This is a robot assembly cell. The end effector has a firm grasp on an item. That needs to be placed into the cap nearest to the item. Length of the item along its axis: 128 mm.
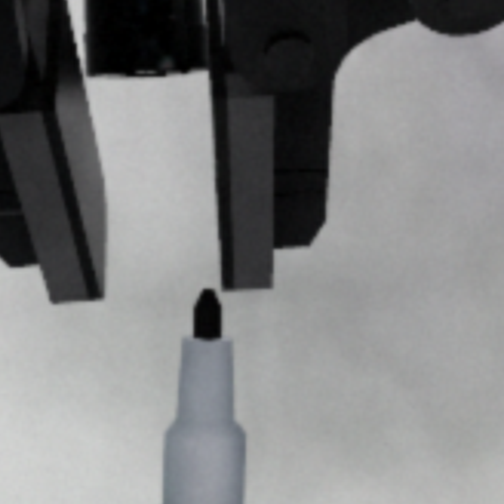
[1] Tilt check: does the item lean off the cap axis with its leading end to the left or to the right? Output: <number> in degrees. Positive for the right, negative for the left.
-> 5.2

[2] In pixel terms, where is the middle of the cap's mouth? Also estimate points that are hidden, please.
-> x=148, y=74

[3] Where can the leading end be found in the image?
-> x=208, y=288

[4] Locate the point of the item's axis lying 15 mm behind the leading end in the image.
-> x=205, y=399

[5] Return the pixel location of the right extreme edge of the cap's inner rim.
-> x=192, y=71

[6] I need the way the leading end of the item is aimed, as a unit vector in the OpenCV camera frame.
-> [0.02, -1.00, -0.06]

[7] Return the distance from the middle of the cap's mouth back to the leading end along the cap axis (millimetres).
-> 29.0 mm

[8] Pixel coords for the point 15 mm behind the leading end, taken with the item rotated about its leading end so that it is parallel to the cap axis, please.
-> x=215, y=398

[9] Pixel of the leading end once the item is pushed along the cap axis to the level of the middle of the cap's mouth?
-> x=193, y=71
